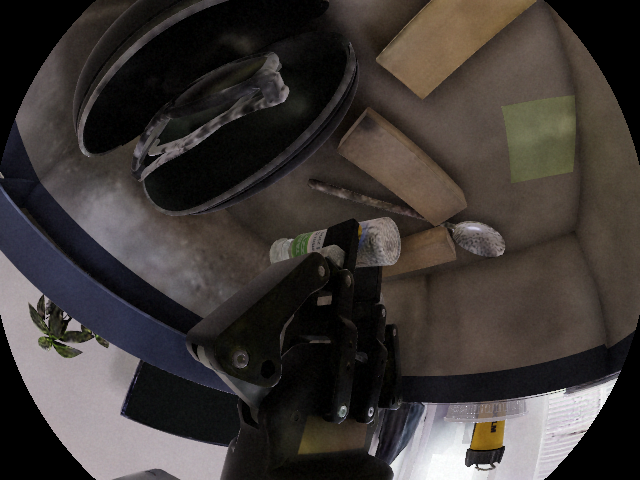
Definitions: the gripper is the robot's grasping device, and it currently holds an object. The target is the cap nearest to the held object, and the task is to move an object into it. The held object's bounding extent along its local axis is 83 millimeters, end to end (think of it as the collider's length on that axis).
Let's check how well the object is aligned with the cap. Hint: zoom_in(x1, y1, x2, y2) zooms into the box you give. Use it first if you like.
zoom_in(230, 160, 380, 310)
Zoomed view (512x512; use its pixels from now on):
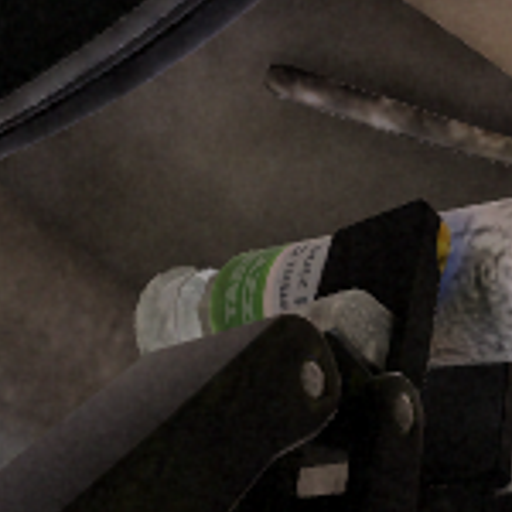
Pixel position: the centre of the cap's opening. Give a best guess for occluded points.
[219, 324]
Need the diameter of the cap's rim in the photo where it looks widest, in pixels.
110
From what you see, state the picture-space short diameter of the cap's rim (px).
79
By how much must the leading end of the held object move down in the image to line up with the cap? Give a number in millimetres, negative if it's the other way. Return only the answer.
0.5
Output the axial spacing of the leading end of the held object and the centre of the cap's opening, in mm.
6.2
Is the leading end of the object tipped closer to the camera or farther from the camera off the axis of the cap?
farther
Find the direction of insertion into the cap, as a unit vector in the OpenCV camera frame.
[-0.73, 0.29, 0.62]
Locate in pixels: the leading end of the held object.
[235, 316]
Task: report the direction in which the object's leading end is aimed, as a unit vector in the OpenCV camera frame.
[-0.71, 0.12, 0.69]
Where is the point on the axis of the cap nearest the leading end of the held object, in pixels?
[236, 317]
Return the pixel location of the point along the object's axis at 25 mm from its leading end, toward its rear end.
[310, 306]
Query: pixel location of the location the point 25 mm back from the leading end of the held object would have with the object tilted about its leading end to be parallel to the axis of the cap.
[312, 287]
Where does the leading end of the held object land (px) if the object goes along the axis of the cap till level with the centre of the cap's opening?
[218, 322]
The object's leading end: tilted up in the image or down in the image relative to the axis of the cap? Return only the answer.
up
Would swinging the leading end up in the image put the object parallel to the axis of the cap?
no
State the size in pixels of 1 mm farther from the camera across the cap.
2.9
